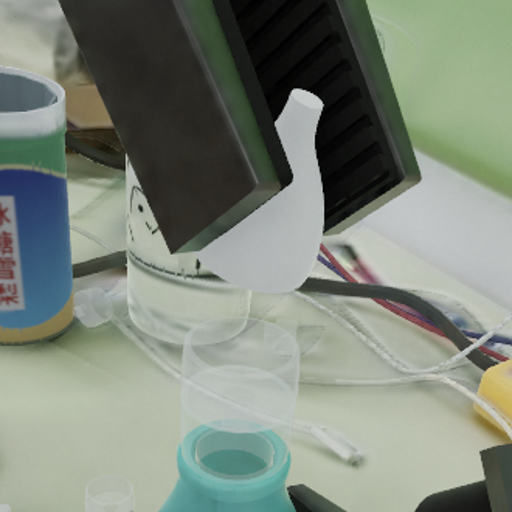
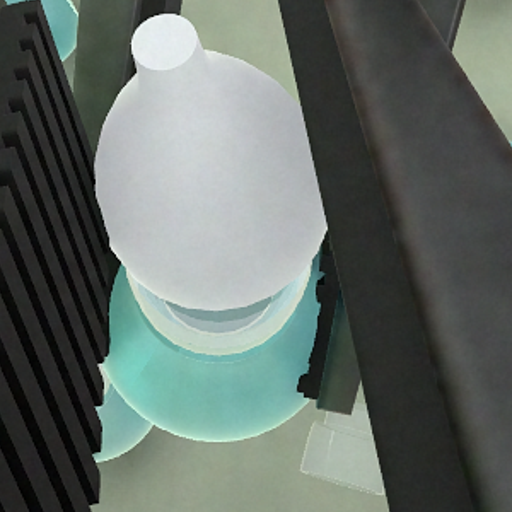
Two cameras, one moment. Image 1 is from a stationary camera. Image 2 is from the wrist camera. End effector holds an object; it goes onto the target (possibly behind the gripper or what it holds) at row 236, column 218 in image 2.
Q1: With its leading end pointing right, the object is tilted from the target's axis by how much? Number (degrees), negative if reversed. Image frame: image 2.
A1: 7.7
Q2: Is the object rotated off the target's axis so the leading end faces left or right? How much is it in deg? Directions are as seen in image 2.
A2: Right, 7.7°
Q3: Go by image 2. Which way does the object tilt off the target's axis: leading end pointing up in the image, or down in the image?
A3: Down
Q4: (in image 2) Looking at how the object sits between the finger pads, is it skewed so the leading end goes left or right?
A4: Left
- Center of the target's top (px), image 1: (242, 344)
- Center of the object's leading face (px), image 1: (248, 251)
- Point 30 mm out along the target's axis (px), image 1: (257, 170)
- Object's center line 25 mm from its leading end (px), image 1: (304, 106)
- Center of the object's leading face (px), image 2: (218, 204)
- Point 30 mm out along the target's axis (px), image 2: (216, 162)
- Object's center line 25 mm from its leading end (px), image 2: (167, 48)
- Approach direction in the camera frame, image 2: [0.02, 0.30, 0.95]
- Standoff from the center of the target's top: 1.69 cm
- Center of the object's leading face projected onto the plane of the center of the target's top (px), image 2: (219, 240)
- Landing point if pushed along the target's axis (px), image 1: (241, 343)
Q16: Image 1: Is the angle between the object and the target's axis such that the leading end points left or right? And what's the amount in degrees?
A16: Left, 13.4°
